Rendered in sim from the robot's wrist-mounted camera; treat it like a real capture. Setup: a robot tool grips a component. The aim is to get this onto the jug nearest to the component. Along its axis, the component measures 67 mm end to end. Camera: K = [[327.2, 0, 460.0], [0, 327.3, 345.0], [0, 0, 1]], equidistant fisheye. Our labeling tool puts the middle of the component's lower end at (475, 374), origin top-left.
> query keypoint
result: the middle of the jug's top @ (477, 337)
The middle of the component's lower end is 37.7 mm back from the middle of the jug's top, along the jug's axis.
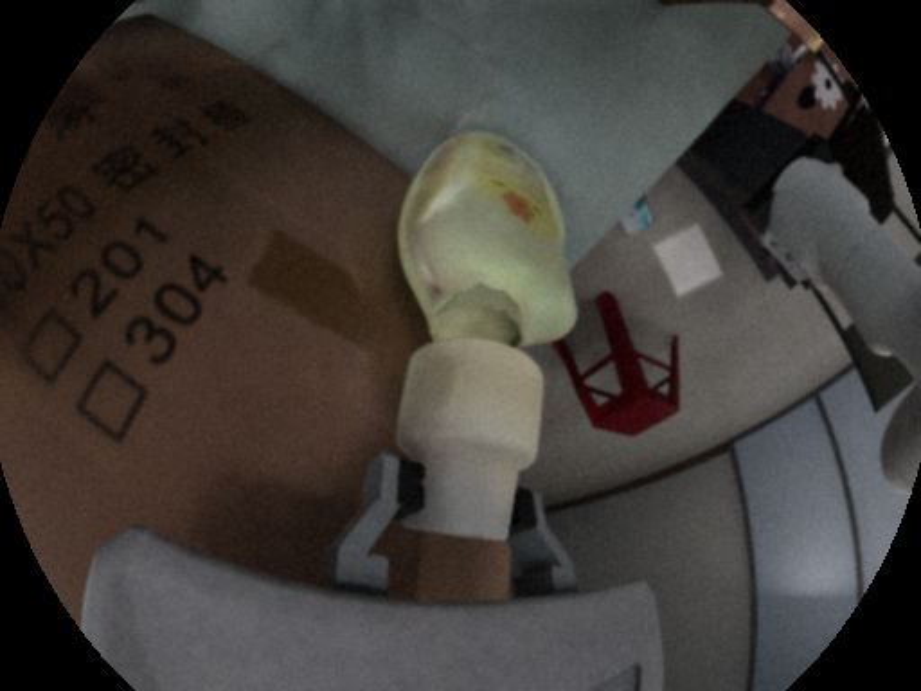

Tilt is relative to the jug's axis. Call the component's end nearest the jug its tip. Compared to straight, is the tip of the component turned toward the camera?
Yes
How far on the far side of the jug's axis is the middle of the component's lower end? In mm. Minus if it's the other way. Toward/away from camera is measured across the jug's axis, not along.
-19
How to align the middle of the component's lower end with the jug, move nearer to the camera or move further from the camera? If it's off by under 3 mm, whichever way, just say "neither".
further
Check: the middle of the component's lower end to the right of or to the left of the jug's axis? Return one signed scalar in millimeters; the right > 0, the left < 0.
1
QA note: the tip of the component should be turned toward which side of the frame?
Left
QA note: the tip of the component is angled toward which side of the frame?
Right
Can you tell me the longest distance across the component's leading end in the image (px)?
133
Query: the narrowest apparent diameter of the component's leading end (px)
65
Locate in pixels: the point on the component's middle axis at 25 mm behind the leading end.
(468, 429)
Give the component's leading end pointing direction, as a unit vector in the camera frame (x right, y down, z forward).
[0.14, -0.83, 0.55]
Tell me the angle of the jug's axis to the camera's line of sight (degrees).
49.0
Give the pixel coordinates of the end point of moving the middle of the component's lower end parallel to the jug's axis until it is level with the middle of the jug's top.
(480, 312)
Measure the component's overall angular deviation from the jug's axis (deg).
6.5
